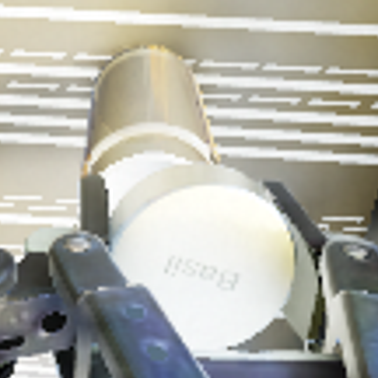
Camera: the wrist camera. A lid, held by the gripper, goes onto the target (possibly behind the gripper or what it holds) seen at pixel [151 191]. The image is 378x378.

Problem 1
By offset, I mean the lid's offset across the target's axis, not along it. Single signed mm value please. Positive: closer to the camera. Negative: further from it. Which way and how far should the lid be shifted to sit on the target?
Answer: -5
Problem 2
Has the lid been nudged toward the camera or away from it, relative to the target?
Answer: Toward it
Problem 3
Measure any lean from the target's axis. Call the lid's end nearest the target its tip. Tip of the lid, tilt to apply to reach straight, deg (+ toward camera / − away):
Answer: 9°
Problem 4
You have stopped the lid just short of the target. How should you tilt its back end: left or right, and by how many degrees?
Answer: Left, 5°
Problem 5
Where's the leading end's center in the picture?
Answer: (191, 244)
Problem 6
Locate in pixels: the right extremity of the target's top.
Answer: (222, 184)
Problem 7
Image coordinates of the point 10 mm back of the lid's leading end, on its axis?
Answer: (198, 265)
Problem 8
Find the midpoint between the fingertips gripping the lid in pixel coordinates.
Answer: (177, 205)
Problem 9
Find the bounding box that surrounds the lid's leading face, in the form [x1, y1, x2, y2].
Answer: [102, 161, 280, 320]
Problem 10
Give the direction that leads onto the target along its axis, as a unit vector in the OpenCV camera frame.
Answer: [0.07, -0.48, 0.88]
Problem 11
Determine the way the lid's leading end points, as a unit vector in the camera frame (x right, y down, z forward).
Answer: [0.00, -0.33, 0.95]
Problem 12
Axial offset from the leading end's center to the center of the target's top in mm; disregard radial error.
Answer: 35 mm
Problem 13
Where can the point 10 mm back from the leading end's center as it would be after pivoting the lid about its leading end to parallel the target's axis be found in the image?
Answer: (195, 270)
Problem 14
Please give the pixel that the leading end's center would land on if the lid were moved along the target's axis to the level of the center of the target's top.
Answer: (180, 174)
